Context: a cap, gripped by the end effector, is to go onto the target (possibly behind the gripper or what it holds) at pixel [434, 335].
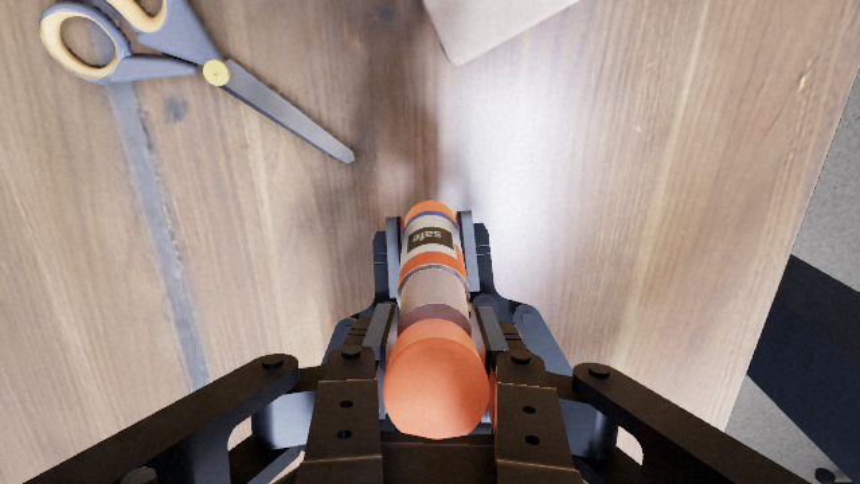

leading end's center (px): (434, 362)
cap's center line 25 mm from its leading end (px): (435, 387)
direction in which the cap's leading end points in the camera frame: [-0.01, 0.01, 1.00]
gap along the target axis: 7.9 mm
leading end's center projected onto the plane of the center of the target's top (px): (433, 346)
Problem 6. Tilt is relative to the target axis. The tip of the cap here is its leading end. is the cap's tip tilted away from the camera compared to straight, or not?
yes
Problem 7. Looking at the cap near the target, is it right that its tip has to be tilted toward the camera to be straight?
Yes
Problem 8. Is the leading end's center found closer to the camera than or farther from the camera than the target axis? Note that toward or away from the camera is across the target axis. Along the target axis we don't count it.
farther
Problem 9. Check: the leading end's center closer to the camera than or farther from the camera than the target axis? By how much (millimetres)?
farther, 4.4 mm
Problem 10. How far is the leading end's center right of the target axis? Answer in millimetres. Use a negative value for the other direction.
-0.5
